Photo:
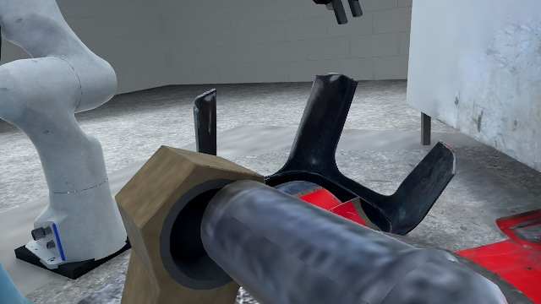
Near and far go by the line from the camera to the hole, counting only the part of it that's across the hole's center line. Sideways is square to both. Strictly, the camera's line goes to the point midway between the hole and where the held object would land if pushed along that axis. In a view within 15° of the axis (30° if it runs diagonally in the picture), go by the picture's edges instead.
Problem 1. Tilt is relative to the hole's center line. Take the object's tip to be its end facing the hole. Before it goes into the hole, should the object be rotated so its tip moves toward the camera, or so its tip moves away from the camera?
It should be rotated so its tip moves toward the camera.
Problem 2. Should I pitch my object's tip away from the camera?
No.
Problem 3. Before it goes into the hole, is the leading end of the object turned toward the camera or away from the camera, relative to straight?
away
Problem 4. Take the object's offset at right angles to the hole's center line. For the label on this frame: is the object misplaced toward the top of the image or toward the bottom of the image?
Top
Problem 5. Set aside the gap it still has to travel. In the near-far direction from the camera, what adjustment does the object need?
Move it nearer the camera.
